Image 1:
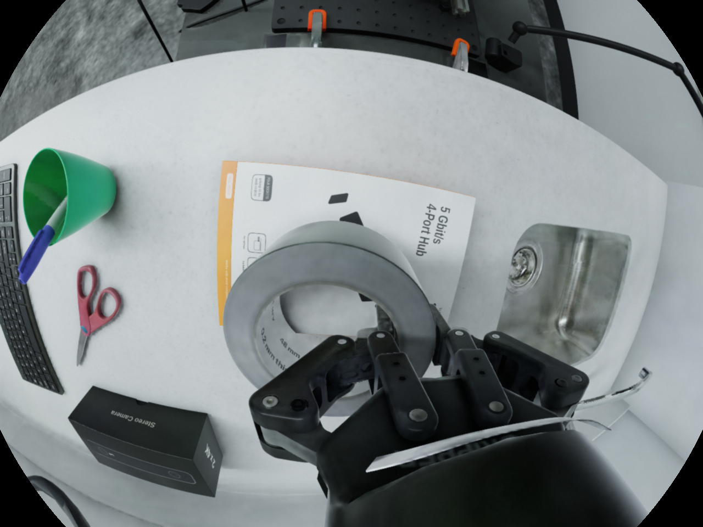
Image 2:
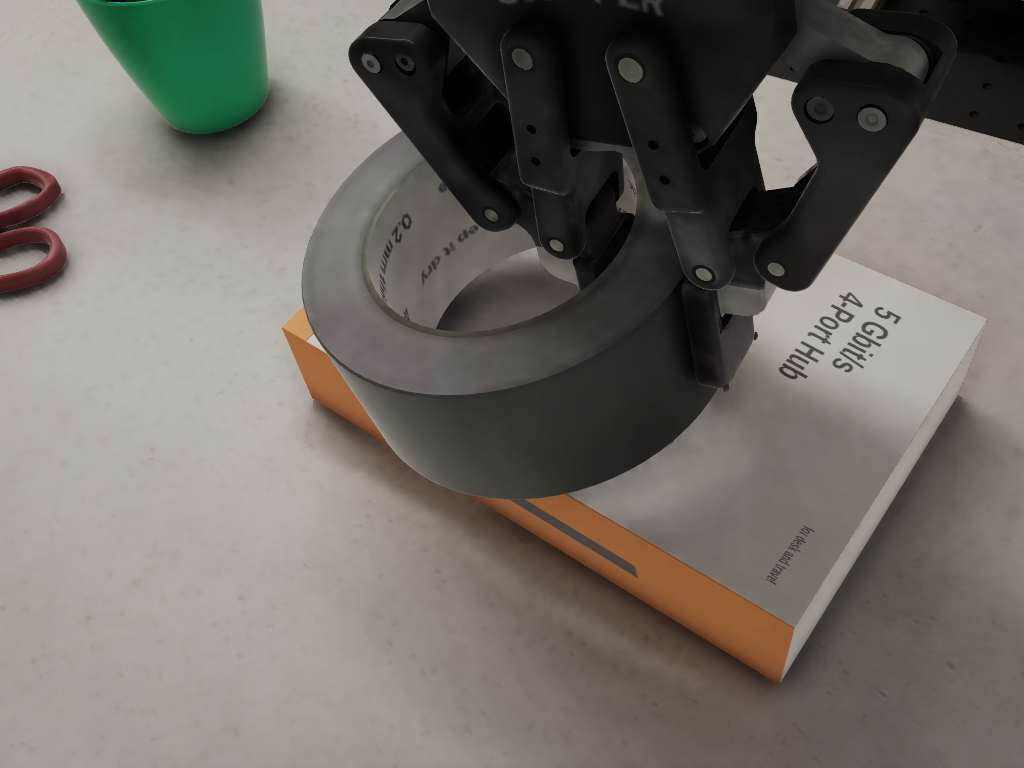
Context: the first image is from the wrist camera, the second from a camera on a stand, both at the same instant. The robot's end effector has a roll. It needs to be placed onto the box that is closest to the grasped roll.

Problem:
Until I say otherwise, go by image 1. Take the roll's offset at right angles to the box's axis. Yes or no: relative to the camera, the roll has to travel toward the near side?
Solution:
Yes
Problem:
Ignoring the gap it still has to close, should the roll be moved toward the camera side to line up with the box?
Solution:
Yes
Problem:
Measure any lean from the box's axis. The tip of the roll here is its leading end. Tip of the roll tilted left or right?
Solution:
Right
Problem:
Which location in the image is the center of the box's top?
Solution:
[348, 260]
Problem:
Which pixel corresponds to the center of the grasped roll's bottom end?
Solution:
[333, 305]
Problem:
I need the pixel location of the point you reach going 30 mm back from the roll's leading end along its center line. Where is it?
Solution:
[329, 329]
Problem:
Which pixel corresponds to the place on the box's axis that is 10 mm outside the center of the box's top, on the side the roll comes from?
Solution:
[350, 264]
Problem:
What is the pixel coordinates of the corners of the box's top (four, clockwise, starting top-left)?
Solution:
[222, 159], [476, 196], [443, 337], [218, 325]
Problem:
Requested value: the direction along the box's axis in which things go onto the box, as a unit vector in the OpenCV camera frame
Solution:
[-0.16, -0.28, 0.95]
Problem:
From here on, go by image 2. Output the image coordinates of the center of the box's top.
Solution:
[621, 323]
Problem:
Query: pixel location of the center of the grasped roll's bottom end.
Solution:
[546, 334]
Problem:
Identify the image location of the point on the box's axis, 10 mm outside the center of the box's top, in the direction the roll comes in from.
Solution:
[621, 303]
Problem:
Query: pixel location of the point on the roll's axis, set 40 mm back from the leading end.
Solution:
[508, 245]
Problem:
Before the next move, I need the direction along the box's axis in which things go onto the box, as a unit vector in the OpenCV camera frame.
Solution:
[0.10, 0.58, 0.81]
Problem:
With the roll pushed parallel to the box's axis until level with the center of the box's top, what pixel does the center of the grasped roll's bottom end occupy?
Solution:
[550, 368]
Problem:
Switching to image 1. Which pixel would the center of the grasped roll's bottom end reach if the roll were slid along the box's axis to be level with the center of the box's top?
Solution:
[331, 295]
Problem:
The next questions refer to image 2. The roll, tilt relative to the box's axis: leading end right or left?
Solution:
right
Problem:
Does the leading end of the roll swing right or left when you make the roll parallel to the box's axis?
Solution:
left
